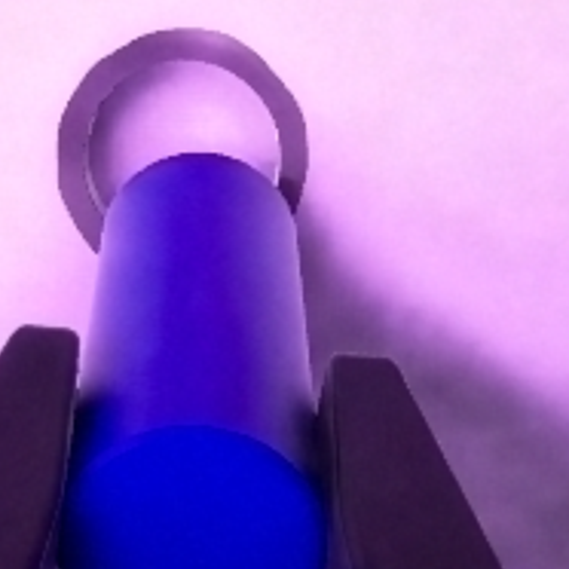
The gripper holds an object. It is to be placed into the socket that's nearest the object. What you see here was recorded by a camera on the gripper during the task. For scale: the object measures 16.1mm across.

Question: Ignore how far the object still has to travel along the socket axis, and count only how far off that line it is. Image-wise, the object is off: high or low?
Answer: Low
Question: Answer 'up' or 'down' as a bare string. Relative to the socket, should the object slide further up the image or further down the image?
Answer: up
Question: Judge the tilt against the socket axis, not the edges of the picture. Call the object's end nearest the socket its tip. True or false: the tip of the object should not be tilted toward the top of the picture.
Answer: True
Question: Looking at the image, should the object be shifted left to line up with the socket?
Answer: Yes
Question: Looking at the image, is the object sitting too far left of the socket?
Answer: No
